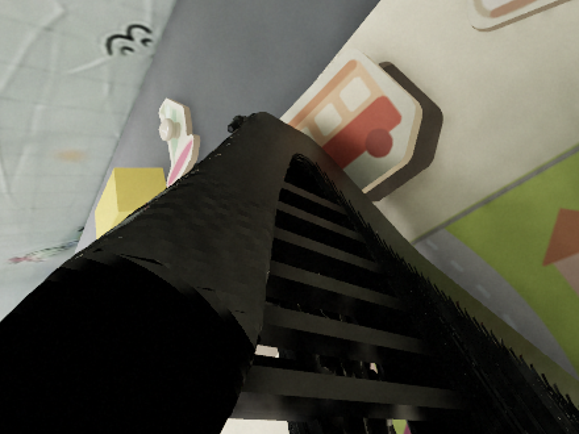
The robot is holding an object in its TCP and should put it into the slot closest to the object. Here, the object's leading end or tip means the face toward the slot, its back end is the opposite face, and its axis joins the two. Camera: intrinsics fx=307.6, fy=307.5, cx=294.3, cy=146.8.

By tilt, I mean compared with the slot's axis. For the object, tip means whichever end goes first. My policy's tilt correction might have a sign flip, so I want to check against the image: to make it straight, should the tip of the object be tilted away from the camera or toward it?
The tip should be tilted toward the camera.
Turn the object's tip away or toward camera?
toward
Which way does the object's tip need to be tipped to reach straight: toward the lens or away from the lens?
Toward the lens, by 8°.
